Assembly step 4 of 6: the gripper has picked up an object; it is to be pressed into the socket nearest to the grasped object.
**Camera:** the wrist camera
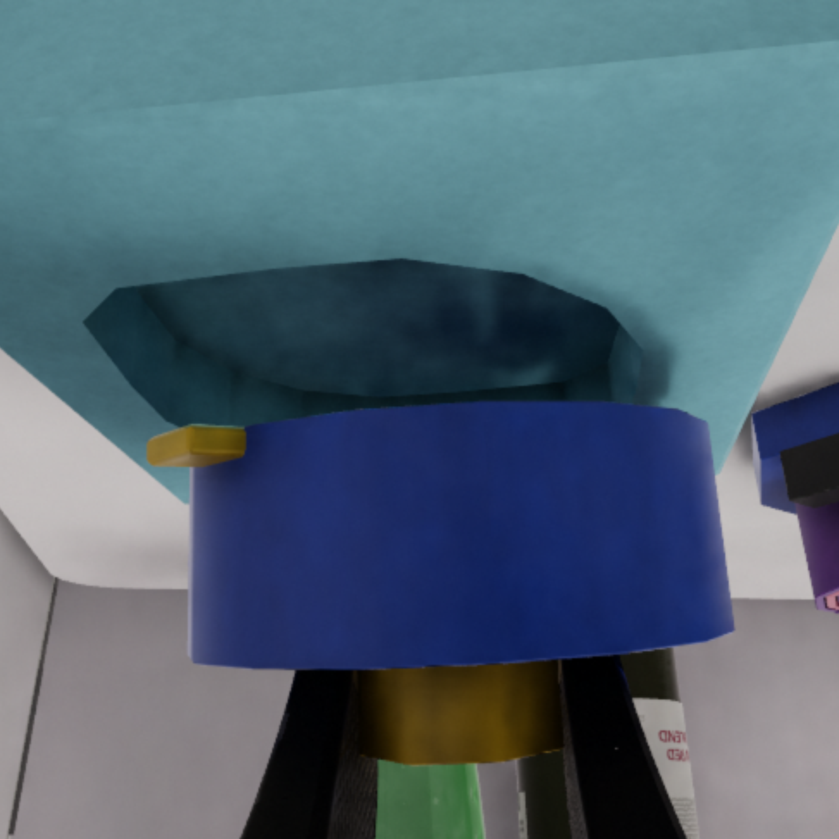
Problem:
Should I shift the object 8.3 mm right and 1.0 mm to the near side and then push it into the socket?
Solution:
Not yet. That move goes the wrong way. Swing the object's tail end 13 deg to the near side, pivoting on its leading end. Move the object 8.3 mm left and 1.0 mm to the near side. Then slide it straight in.
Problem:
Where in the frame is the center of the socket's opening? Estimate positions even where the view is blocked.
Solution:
(387, 388)
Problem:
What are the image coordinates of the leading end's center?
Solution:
(446, 444)
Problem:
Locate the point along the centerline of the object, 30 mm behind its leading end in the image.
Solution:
(459, 668)
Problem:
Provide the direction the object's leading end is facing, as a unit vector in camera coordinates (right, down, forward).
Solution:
[-0.05, -0.96, 0.26]
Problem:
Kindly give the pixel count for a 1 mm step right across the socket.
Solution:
6.9
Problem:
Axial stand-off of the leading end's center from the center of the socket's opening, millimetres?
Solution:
8.4 mm
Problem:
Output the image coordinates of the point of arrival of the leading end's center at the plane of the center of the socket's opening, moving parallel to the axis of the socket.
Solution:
(444, 390)
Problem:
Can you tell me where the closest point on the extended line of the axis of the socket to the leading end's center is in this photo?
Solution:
(388, 443)
